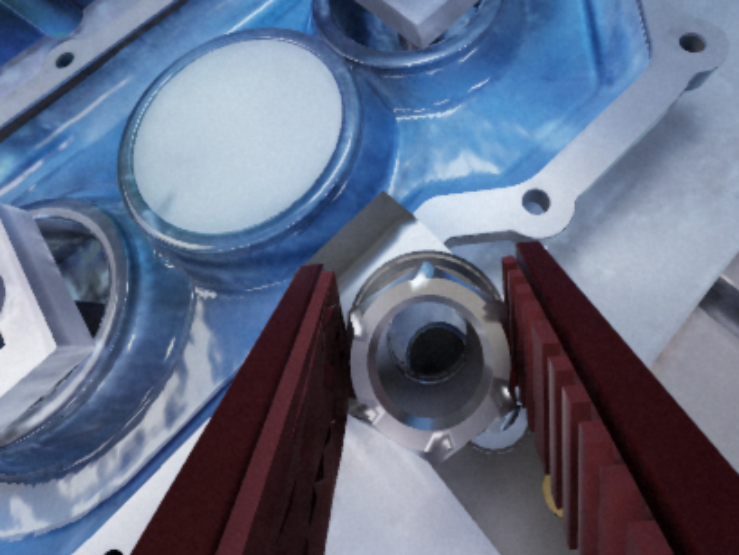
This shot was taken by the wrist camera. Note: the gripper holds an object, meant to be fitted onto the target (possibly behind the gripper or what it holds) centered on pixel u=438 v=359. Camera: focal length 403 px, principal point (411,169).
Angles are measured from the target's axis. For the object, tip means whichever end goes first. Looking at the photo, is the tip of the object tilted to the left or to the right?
To the left.
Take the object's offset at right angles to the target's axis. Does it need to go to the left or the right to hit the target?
right
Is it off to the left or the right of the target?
left
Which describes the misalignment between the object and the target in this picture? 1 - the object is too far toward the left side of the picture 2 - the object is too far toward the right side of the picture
1
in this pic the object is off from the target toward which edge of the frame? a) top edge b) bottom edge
a
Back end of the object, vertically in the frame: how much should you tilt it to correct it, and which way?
9.8°, up
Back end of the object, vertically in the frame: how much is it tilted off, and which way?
9.8°, down
